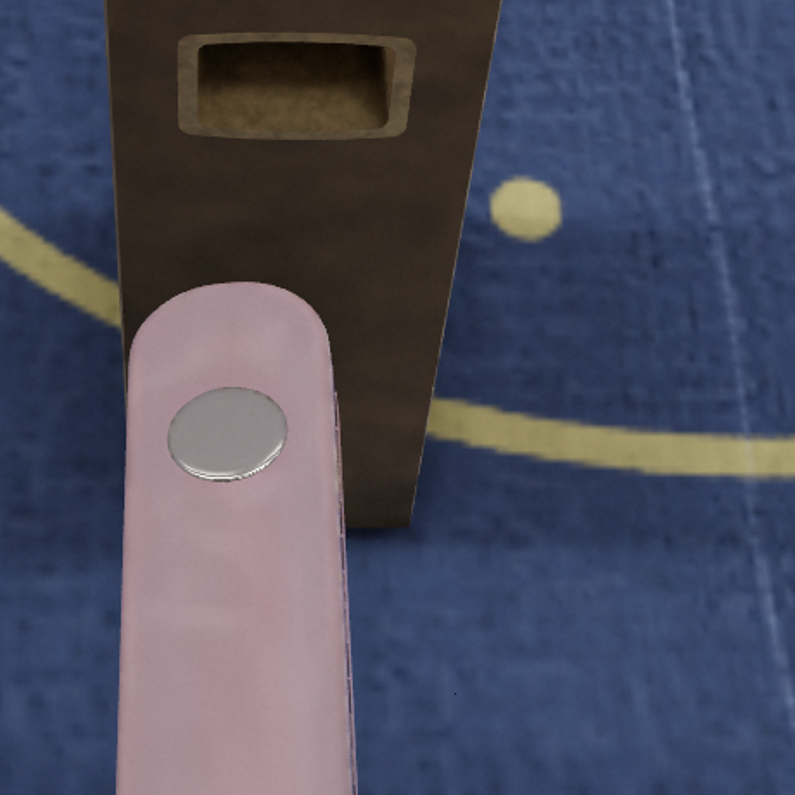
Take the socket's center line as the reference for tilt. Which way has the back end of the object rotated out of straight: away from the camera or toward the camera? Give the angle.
Toward the camera, 8°
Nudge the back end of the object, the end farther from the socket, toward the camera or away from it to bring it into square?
Away from it
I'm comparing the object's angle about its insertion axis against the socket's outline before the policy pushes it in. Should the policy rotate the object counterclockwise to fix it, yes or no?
No.
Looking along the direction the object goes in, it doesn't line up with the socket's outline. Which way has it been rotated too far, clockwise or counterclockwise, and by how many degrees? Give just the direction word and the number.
counterclockwise 8
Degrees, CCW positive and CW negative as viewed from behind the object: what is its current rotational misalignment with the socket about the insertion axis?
8°
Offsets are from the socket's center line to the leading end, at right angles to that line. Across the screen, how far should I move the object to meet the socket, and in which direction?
3.9 mm to the right
